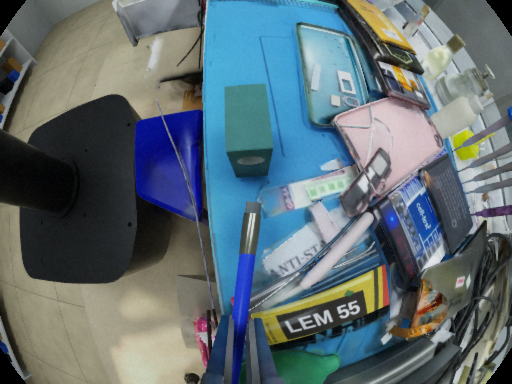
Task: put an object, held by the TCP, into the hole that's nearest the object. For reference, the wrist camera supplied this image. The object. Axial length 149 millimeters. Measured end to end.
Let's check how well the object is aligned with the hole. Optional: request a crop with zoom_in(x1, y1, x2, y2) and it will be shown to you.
zoom_in(150, 100, 320, 270)
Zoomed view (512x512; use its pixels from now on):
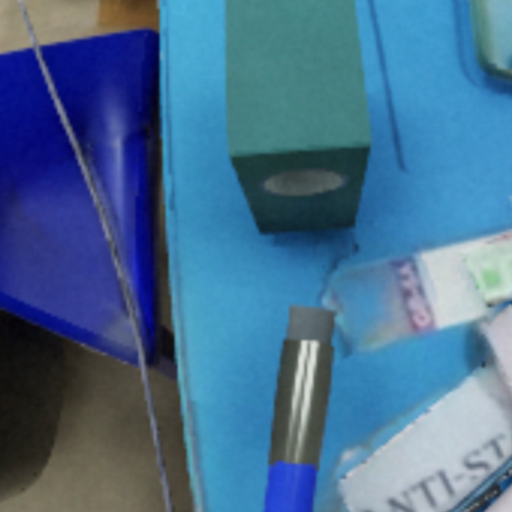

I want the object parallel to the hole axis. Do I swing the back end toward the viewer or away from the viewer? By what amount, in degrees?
0 deg

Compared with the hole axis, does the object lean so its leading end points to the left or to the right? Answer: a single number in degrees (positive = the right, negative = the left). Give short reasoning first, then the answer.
Leading end at (313, 309)
30 mm back along its center line: (292, 477)
If it were straight, that would be at (326, 478)
The difference has a component of 33.6 px to the left
At about 5.73 px/mm, that's 33.6 / 5.73 = 5.9 mm
Its back end leans asin(5.9 / 30) = 11° that way, so its leading end points to the right
Answer: 11

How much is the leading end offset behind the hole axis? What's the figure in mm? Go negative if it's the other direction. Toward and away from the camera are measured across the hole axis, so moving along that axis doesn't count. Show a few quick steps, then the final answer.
Leading end at (313, 309), hole at (303, 183)
Gap along the axis ≈ 24.8 mm
Pushed straight in, it lands at (303, 176)
Its miss has a component of 7.2 px toward the viewer
Scale that way ≈ 1.73 px/mm
Offset = 7.2 / 1.73 = 4.2 mm
Answer: -4.2
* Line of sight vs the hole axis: 71 deg
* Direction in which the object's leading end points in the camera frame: [0.12, -0.98, 0.18]
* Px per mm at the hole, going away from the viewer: 1.7
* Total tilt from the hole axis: 11 deg
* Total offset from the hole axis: 4.2 mm
